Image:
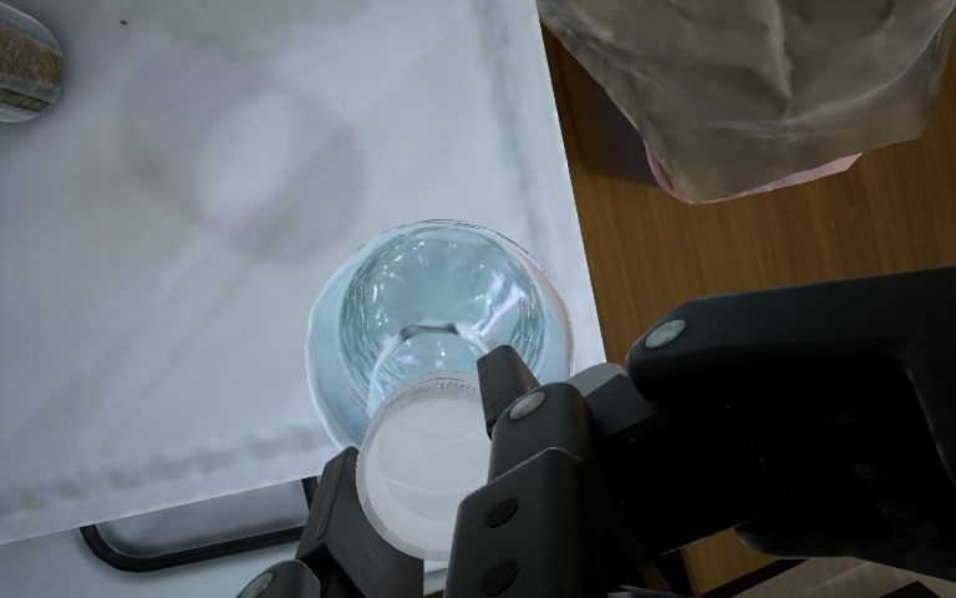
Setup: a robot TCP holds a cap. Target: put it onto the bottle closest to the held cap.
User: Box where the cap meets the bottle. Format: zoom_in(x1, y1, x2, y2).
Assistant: zoom_in(280, 198, 680, 598)
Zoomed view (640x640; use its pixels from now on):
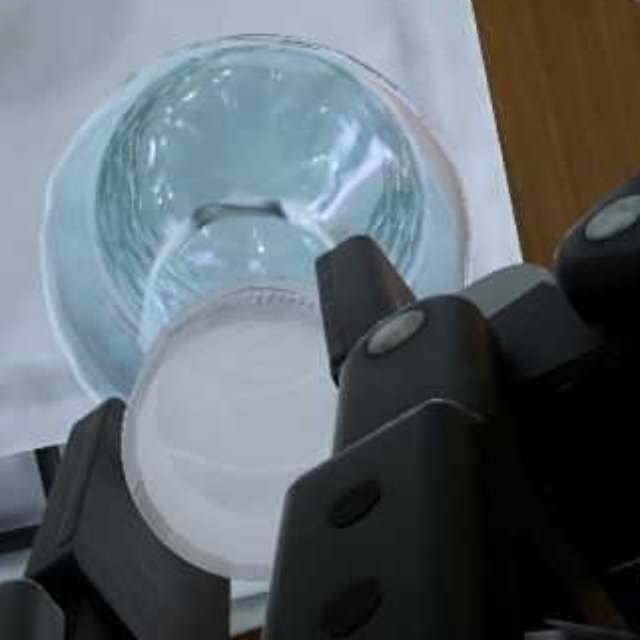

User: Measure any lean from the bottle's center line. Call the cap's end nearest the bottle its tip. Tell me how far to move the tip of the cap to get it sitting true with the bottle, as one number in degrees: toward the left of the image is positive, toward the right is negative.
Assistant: 3.5°

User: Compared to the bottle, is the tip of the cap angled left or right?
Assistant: Right.

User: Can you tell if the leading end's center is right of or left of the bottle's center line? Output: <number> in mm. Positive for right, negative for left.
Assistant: 2

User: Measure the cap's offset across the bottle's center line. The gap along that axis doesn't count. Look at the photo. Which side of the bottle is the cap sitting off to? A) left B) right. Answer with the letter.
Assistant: B

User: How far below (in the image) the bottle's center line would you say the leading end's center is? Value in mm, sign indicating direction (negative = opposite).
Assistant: 8
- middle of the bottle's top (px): (251, 323)
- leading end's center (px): (268, 408)
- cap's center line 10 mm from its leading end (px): (262, 435)
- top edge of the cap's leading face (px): (268, 275)
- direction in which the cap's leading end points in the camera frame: [0.02, -0.08, 1.00]
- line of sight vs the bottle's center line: 12.5°
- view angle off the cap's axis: 15.3°
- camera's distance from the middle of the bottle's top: 14.7 cm
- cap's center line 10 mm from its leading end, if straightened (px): (268, 437)
